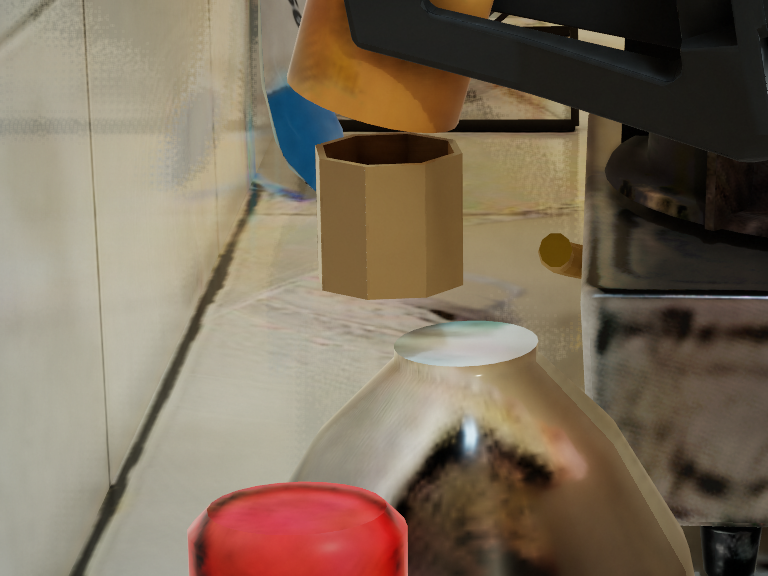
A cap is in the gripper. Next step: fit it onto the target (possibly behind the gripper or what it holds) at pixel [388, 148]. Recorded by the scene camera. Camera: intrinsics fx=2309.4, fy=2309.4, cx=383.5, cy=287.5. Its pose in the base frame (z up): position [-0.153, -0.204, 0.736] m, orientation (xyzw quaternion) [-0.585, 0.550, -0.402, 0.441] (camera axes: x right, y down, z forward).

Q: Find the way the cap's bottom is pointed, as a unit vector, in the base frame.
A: [0.04, 0.28, -0.96]
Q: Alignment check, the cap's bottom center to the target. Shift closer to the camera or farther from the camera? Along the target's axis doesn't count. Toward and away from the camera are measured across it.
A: Closer
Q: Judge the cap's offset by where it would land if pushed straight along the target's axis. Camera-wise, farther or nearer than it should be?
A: Farther
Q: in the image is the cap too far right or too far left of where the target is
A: too far left
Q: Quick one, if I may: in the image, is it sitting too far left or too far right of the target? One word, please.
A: left
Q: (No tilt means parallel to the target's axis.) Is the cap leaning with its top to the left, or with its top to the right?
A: Top to the right
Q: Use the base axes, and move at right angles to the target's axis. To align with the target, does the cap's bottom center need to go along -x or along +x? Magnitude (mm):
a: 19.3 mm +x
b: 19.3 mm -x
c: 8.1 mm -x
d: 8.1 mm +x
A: c
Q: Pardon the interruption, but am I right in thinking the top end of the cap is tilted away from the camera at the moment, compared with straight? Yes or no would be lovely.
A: No
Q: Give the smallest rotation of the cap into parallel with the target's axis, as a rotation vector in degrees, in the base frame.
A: [-16, 2, 0]
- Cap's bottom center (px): (372, 99)
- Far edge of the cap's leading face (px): (374, 76)
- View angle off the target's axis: 76.7°
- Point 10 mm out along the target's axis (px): (387, 96)
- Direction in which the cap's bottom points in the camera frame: [-0.26, 0.90, 0.34]
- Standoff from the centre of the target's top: 7.6 mm
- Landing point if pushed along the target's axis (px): (373, 139)
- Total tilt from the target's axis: 16.6°
